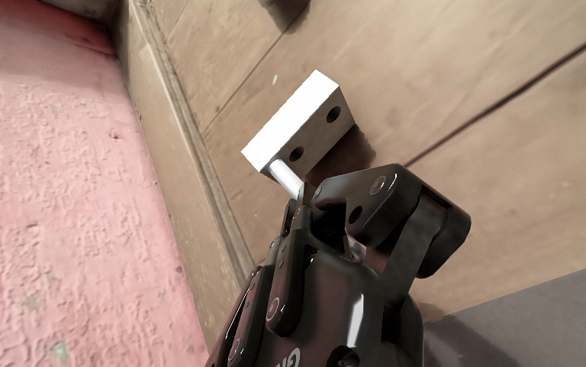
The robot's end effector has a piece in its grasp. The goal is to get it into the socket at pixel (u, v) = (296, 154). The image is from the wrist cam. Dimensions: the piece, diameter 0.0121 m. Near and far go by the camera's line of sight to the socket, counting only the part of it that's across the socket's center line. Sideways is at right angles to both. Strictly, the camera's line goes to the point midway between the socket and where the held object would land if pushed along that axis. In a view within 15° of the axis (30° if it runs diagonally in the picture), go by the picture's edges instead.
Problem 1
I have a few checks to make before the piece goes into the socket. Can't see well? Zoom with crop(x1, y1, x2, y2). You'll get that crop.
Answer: crop(230, 120, 330, 220)
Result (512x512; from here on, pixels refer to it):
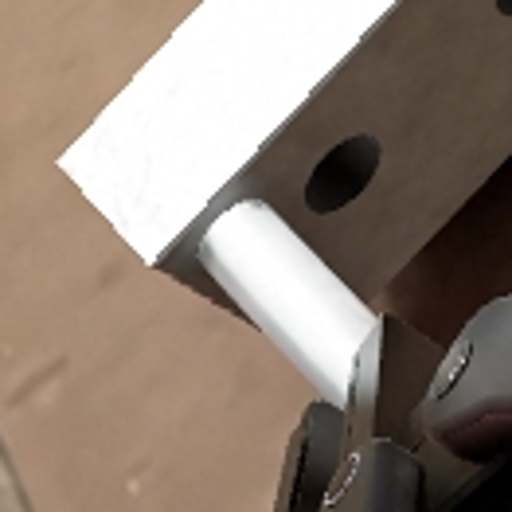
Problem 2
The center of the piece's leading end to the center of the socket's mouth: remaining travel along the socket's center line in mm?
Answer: 0.6 mm
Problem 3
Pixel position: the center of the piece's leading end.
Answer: x=232, y=233
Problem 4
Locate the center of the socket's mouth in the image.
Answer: x=343, y=174
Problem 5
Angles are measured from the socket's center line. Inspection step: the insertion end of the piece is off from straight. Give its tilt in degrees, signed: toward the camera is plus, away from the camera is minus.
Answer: 6°
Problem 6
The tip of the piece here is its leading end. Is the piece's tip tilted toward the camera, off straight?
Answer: Yes.
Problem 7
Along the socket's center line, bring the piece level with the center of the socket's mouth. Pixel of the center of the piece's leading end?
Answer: x=230, y=230
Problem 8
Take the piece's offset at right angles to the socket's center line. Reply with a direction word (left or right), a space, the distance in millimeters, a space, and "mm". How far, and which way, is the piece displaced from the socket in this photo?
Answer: left 16.8 mm
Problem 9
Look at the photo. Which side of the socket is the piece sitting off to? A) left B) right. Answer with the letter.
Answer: A
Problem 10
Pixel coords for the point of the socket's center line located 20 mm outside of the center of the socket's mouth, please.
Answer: x=432, y=260
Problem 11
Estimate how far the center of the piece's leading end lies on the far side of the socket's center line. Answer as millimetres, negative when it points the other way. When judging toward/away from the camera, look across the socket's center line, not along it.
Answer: -10.6
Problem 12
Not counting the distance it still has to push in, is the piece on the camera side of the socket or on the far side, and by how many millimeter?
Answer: On the camera side, 10.6 mm.
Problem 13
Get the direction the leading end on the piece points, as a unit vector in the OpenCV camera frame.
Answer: [-0.64, -0.67, 0.38]
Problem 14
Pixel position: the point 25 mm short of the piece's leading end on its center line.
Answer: x=349, y=356
